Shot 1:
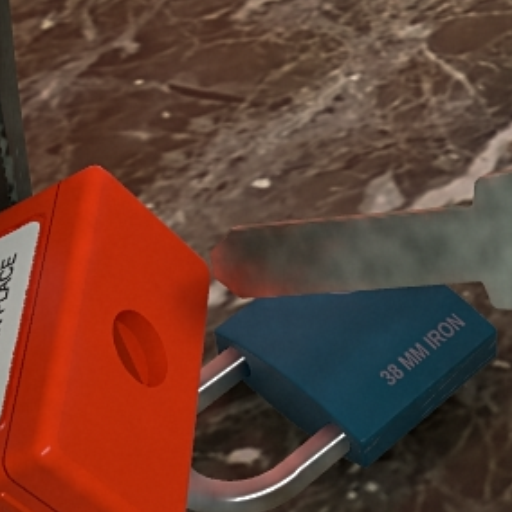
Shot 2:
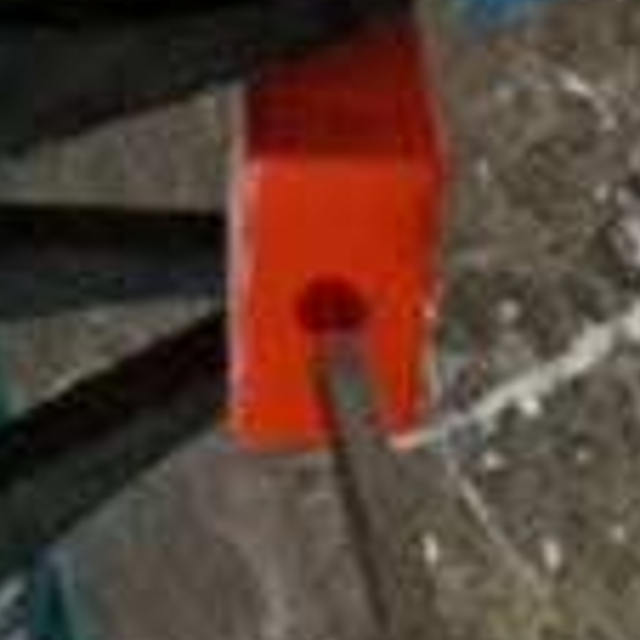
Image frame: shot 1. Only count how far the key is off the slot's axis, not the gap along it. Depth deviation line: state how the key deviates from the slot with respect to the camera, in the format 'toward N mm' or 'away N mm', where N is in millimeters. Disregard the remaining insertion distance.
away 4 mm
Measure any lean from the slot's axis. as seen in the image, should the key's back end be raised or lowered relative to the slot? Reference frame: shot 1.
it should be raised.
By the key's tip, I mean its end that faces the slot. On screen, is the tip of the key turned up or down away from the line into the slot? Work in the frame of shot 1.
up
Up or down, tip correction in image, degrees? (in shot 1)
Down 18.2°
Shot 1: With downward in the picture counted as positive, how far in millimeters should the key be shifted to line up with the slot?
+4 mm
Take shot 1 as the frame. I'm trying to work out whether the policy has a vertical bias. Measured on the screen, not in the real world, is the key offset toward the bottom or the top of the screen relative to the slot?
Top
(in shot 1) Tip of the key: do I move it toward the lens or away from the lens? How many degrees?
Toward the lens, 4.5°
